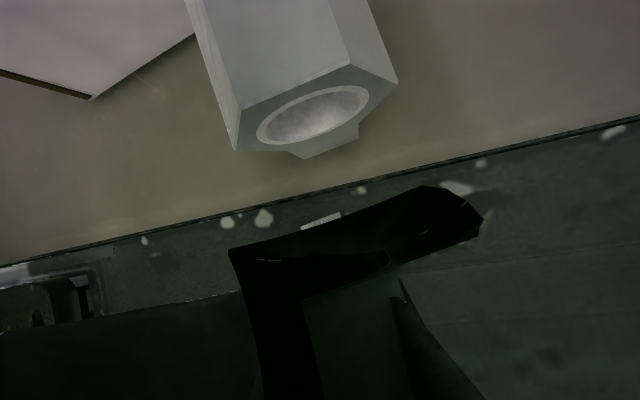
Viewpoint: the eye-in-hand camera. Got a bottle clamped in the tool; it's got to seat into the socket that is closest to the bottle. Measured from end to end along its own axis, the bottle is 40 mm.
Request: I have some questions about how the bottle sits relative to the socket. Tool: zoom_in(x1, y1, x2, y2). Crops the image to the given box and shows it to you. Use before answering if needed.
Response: zoom_in(220, 40, 420, 240)
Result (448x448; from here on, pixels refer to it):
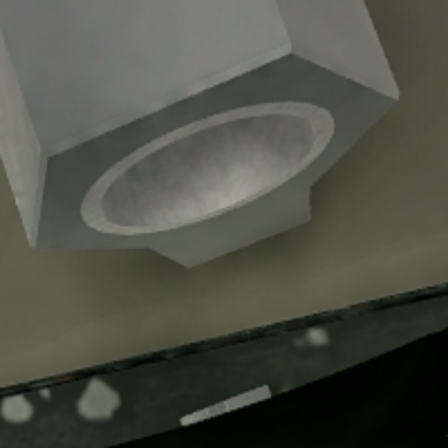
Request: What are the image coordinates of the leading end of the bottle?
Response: (223, 402)
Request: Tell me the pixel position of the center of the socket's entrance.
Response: (208, 177)
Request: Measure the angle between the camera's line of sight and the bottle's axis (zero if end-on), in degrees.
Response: 89 degrees
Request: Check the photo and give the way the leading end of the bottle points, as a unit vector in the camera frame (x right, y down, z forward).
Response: [-0.36, -0.93, 0.08]
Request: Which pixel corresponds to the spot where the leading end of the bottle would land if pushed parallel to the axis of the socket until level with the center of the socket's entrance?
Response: (165, 234)
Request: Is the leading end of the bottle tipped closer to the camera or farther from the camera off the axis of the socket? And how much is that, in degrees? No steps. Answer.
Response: 0 degrees
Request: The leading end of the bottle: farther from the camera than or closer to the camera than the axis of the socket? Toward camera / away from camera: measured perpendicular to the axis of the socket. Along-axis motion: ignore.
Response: farther
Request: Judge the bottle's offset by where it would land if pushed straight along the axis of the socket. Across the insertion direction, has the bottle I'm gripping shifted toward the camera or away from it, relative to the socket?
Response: It has shifted away from the camera.
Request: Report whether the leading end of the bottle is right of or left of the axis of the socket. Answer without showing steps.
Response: left
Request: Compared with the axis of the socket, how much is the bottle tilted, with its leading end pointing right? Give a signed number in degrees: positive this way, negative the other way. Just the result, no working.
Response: -2
